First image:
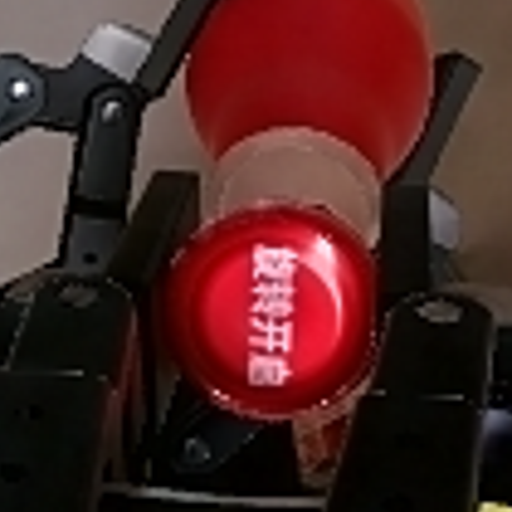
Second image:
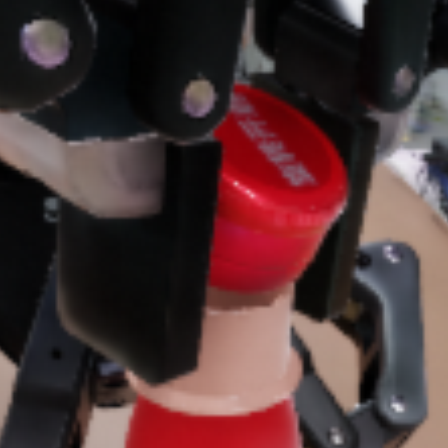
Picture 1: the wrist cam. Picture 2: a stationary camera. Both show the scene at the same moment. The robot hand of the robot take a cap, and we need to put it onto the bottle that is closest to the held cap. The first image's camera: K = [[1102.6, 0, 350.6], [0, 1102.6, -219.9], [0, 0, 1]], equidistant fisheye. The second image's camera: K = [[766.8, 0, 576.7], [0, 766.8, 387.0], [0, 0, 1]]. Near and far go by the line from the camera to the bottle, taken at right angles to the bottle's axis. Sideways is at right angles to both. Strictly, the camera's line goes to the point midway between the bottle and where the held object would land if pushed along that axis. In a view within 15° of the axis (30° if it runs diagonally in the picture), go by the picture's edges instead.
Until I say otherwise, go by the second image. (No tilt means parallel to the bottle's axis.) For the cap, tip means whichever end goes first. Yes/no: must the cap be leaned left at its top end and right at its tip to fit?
yes
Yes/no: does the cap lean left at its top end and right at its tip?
no
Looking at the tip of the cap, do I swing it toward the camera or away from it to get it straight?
Toward
